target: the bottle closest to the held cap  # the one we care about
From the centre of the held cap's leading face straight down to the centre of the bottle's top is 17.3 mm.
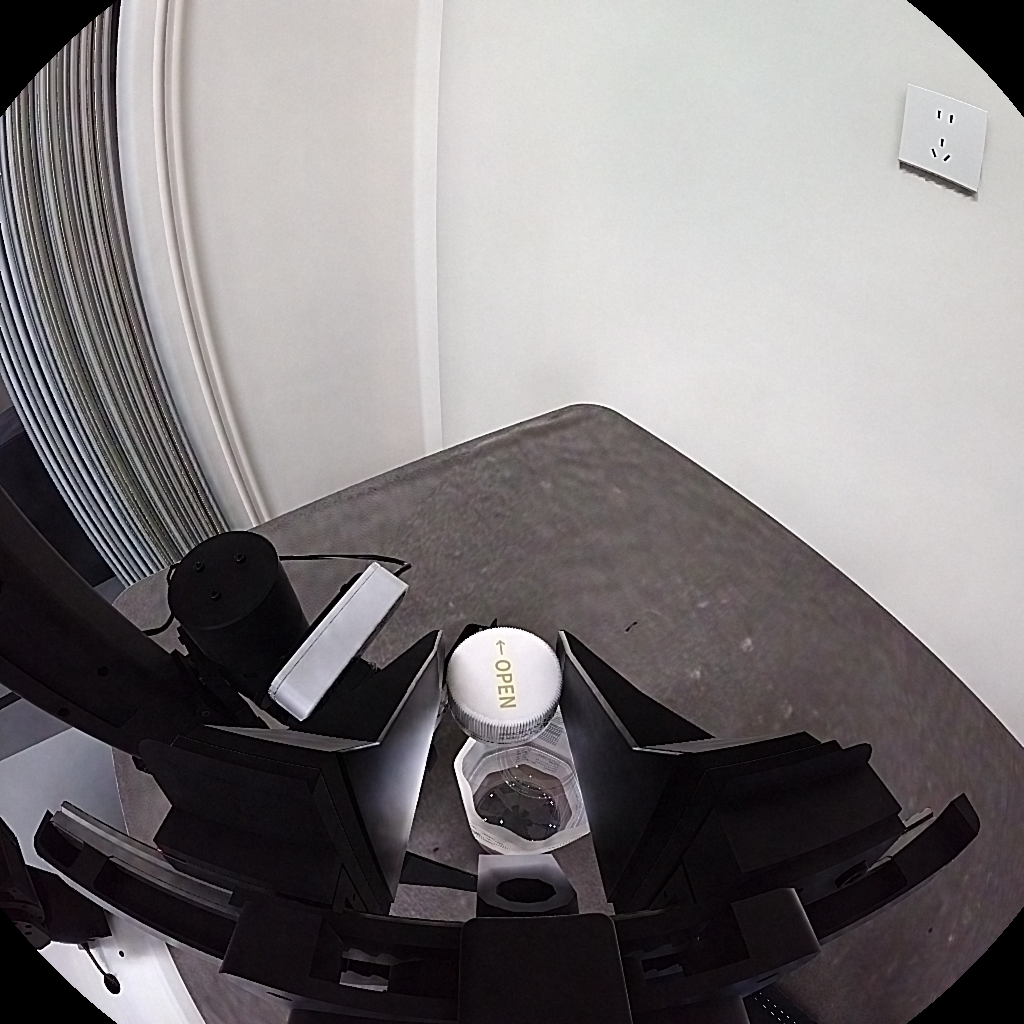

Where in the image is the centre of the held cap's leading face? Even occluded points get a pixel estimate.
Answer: (502, 698)
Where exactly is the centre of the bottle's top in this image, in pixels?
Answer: (547, 742)
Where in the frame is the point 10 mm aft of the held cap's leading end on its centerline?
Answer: (504, 682)
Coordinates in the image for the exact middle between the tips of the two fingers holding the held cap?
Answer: (503, 644)
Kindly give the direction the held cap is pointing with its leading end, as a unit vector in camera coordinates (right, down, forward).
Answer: [-0.06, 0.77, 0.64]
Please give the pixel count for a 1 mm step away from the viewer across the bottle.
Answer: 3.0
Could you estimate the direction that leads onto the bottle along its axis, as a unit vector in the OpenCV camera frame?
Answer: [-0.03, 0.73, 0.68]
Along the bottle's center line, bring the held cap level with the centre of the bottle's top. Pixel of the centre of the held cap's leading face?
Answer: (501, 719)
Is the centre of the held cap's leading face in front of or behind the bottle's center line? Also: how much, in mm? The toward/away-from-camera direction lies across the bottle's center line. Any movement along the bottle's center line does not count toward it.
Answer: Behind, 5 mm
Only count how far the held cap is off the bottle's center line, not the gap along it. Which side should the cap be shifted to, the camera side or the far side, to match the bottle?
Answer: The camera side, 5 mm.
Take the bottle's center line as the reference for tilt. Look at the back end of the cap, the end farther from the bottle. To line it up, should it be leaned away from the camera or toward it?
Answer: Toward it
